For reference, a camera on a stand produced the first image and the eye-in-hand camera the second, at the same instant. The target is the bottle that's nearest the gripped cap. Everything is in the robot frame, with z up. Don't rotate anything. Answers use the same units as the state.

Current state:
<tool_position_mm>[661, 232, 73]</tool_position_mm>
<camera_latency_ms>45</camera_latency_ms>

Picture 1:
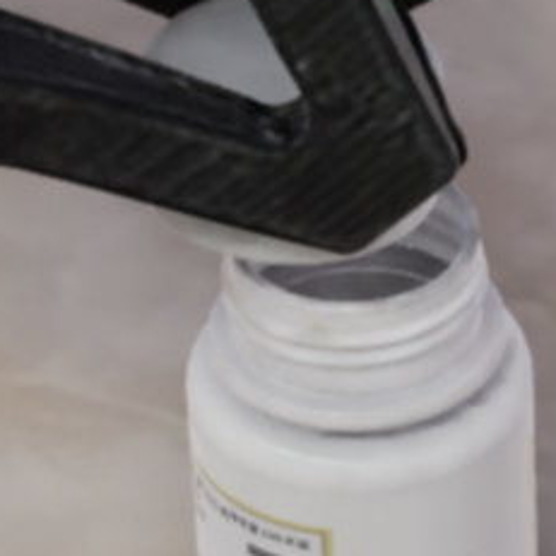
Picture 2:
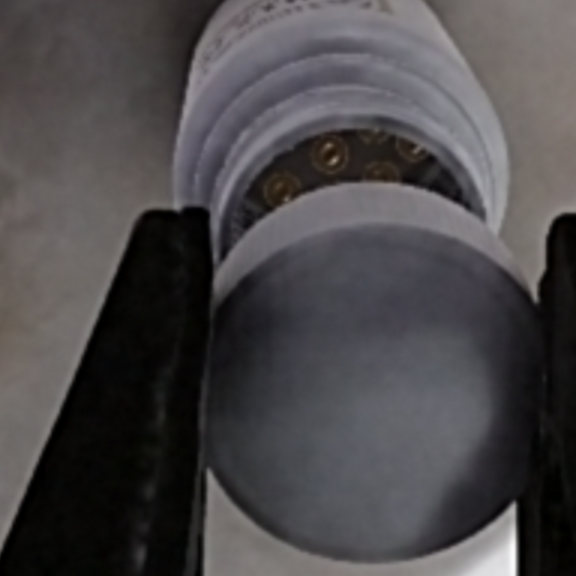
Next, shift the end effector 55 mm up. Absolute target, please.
[661, 232, 128]
